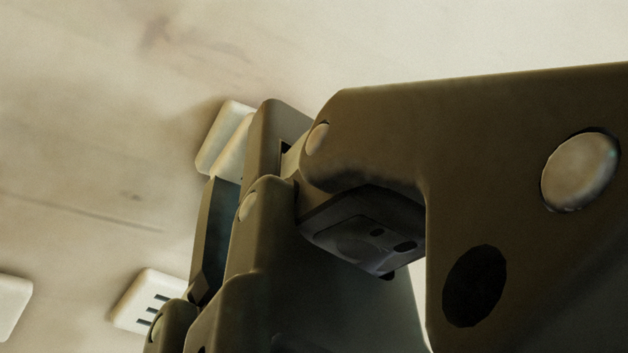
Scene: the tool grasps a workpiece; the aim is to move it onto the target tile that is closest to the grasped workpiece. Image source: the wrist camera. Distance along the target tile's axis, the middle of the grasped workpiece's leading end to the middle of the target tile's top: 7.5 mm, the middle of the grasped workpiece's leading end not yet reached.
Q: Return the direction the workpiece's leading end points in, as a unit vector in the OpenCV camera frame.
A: [-0.24, -0.64, 0.73]

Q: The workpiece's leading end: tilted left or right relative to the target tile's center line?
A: Right

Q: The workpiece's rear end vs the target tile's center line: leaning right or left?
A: Left

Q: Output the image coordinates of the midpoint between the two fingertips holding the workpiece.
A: (272, 163)

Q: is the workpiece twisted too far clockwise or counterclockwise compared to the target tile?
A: clockwise

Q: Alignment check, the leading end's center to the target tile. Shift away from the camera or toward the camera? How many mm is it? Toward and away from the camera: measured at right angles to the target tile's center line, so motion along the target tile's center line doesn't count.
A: Away, 3 mm

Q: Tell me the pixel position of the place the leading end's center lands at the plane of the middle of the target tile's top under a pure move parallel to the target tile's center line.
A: (257, 139)

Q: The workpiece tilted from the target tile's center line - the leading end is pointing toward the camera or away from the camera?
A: Toward

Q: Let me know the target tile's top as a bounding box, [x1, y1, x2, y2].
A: [194, 105, 300, 194]

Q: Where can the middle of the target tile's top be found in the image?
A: (248, 152)

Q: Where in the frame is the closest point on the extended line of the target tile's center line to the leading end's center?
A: (254, 169)

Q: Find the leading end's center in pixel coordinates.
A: (263, 155)

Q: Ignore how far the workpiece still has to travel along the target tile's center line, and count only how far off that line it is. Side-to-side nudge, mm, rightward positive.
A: -3 mm

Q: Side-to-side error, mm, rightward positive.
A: 3 mm

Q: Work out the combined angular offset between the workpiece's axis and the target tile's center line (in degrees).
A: 7.0°

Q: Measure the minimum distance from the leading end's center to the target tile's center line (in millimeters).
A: 4 mm
